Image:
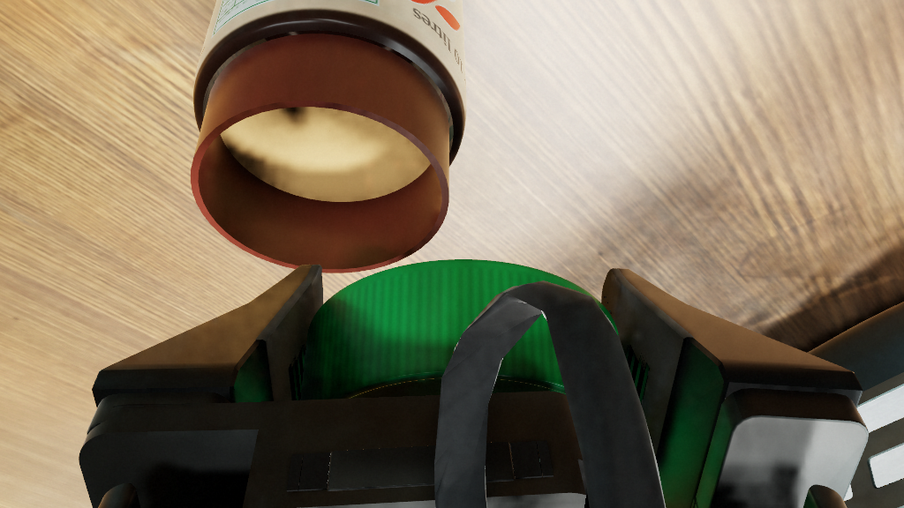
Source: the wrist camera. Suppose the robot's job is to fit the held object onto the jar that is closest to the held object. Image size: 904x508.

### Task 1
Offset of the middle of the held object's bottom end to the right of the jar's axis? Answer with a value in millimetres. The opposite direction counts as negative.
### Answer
+33.5

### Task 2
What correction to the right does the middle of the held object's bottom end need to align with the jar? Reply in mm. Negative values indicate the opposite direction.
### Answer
-33.5

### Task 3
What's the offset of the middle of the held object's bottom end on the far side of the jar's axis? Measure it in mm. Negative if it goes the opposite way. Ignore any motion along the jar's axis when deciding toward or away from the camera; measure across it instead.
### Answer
+10.4

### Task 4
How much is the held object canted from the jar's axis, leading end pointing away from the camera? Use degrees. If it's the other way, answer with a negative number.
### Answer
-1

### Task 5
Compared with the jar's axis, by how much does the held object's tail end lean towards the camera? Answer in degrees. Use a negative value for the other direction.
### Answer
-1

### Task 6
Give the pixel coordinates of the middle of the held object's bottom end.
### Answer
(462, 350)

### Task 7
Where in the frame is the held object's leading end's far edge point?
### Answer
(449, 419)

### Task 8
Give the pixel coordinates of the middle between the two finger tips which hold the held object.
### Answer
(462, 299)

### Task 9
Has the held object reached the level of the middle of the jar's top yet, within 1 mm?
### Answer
No

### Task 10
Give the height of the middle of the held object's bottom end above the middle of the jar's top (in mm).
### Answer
33.2

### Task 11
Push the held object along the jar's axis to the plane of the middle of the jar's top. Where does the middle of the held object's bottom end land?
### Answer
(461, 233)
